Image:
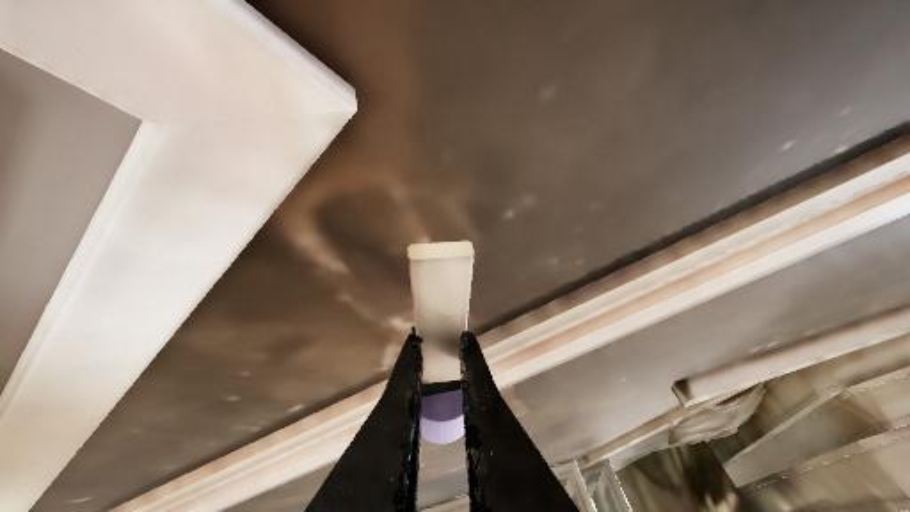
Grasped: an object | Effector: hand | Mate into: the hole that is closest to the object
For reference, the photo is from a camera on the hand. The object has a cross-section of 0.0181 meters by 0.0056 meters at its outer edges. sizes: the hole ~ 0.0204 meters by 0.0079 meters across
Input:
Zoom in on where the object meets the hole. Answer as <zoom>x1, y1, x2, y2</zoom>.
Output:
<zoom>340, 250, 520, 430</zoom>
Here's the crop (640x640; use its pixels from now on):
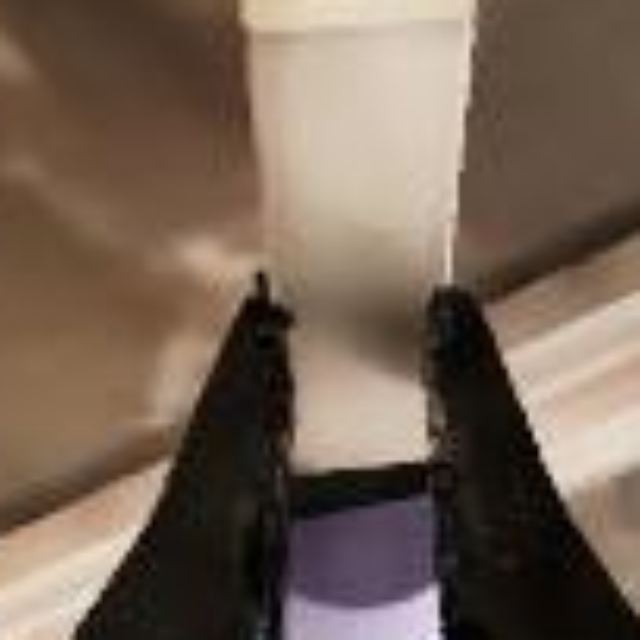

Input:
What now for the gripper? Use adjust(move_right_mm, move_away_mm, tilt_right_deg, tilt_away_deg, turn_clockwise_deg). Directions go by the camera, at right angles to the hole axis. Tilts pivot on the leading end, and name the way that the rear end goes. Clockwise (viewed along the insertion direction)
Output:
adjust(0.4, -0.3, 0, 0, -6)

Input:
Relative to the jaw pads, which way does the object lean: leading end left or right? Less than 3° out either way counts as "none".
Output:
none

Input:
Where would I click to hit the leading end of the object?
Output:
(358, 445)

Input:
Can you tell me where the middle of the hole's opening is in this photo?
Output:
(360, 474)

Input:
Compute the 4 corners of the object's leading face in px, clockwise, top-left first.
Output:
(284, 430), (426, 416), (432, 459), (286, 474)

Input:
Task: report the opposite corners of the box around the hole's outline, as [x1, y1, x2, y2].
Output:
[278, 429, 444, 520]

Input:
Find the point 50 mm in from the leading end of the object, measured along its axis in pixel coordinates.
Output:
(357, 218)

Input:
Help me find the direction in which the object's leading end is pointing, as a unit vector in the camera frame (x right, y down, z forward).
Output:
[-0.03, 0.67, 0.74]

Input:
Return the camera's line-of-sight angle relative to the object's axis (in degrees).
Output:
24°

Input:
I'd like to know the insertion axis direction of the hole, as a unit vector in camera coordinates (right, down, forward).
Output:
[-0.03, 0.68, 0.74]

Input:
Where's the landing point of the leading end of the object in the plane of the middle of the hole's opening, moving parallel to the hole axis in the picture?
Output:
(358, 472)
